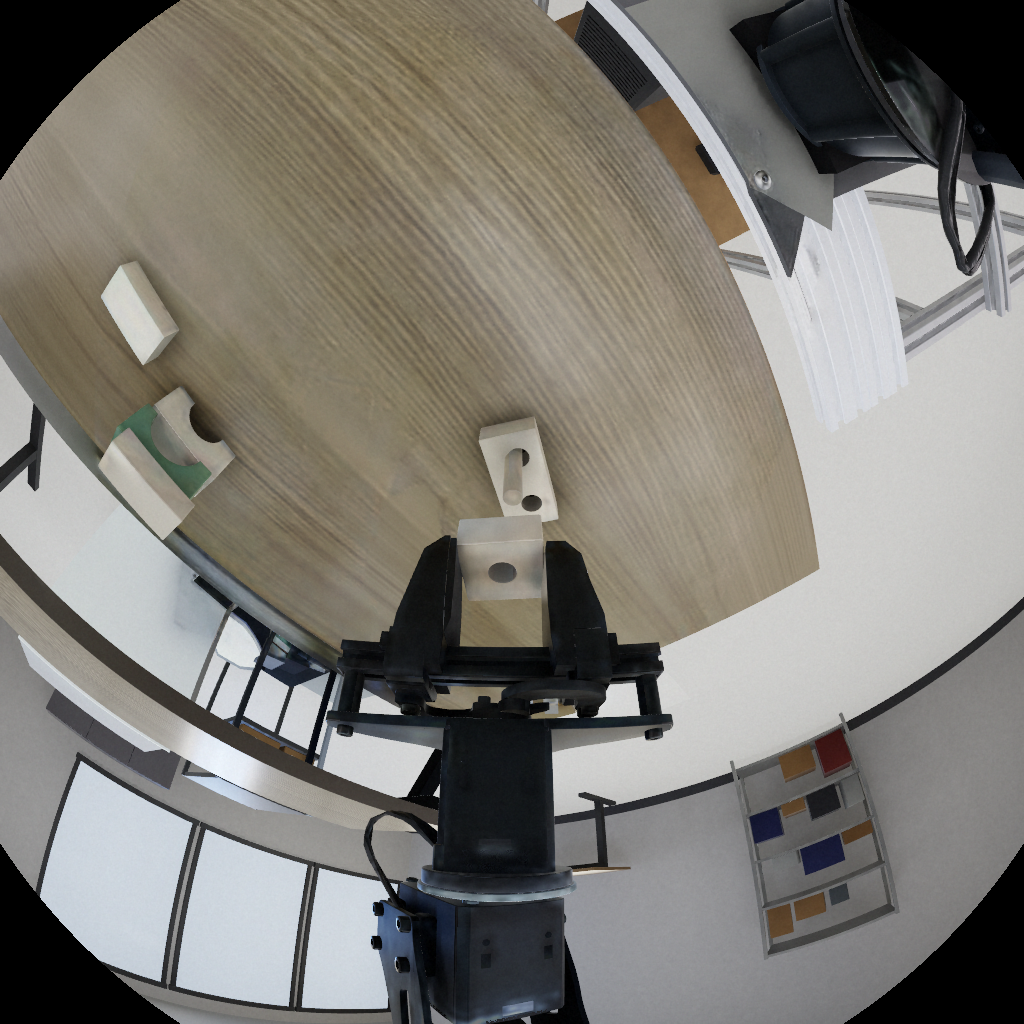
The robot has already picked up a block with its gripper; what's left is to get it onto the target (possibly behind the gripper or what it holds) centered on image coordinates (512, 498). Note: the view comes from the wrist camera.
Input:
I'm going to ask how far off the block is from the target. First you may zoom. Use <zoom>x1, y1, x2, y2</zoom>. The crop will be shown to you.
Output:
<zoom>450, 460, 590, 600</zoom>
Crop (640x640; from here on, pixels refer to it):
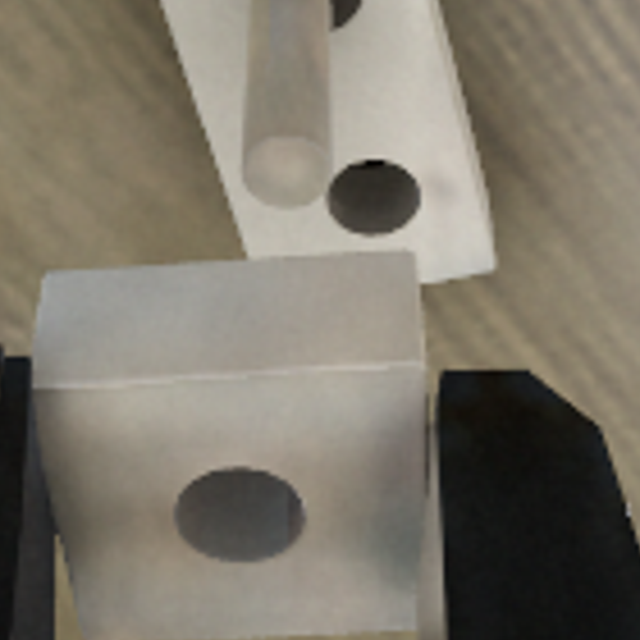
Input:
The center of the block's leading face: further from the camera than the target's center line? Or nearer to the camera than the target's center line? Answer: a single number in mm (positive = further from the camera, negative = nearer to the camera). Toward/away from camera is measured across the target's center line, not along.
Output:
-0.2
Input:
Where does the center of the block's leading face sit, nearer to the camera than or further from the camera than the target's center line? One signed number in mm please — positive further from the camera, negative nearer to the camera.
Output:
-0.2
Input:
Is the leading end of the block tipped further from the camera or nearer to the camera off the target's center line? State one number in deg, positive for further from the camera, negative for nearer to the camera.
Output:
2
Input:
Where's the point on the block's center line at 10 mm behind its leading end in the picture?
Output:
[242, 474]
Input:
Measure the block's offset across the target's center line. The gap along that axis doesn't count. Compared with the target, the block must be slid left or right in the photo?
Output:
Right
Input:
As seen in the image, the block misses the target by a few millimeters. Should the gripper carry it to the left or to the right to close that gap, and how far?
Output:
To the right, 3.2 mm
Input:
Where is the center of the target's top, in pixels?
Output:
[286, 174]
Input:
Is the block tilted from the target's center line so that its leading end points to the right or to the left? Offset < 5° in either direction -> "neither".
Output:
neither
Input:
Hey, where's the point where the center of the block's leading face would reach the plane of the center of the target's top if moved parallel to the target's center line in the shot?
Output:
[254, 171]
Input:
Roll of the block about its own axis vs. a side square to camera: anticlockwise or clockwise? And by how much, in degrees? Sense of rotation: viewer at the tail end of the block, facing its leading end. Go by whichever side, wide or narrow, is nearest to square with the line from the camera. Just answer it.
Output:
7° anticlockwise
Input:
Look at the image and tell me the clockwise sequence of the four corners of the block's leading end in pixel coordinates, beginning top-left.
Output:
[42, 268], [415, 244], [428, 507], [93, 525]
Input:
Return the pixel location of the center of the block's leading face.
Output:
[244, 394]
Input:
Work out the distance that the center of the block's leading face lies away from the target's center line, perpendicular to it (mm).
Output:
3.2
